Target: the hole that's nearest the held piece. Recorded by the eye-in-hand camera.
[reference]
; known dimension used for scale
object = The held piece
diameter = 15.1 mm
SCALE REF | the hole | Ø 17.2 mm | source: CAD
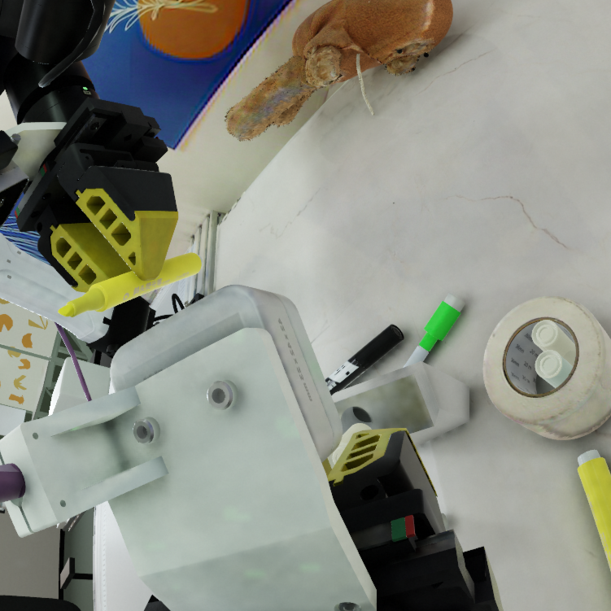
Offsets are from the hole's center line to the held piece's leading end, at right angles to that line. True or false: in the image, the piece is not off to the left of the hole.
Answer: True

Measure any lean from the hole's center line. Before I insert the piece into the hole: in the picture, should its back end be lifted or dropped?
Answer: Dropped

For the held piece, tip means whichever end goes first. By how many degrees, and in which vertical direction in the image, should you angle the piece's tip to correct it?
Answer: 8° up

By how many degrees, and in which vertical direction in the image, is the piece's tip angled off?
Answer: 8° down

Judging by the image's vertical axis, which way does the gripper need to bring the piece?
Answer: Up
